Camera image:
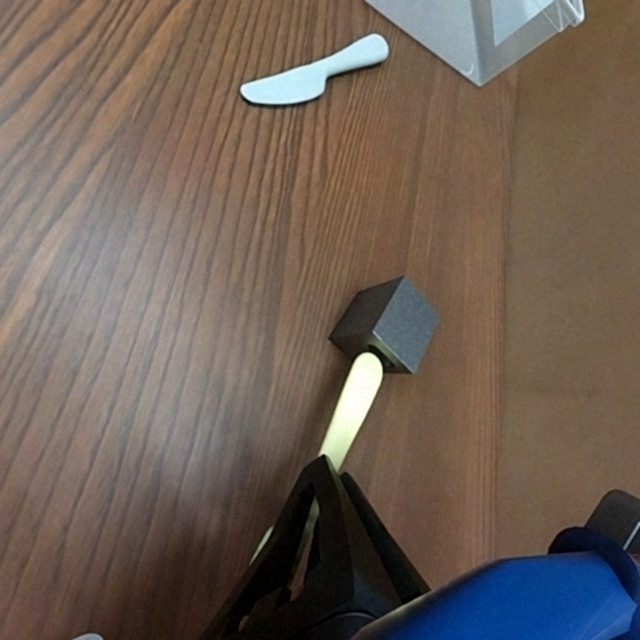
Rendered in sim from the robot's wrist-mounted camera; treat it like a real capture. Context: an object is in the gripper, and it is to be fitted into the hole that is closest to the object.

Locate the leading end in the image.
[374, 356]

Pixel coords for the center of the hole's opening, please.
[381, 356]

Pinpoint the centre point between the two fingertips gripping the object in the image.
[326, 470]

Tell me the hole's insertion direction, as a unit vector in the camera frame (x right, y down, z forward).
[0.51, -0.74, 0.43]

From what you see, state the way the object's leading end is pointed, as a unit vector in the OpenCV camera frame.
[0.43, -0.70, 0.57]

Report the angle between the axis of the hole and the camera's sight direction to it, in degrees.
64.1

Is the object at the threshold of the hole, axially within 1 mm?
yes

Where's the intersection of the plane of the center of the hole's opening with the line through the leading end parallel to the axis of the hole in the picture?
[374, 356]

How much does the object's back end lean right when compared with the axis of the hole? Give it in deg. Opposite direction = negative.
4.7

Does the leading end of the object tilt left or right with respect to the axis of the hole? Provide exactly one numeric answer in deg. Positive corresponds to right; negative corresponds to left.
-4.7

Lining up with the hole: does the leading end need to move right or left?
right

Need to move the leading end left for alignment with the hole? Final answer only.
no

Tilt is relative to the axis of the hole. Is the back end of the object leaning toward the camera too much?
Yes

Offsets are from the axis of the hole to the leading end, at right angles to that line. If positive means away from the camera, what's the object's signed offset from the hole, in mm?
+5.4 mm

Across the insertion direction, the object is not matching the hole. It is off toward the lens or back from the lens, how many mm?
Back from the lens, 5.4 mm.
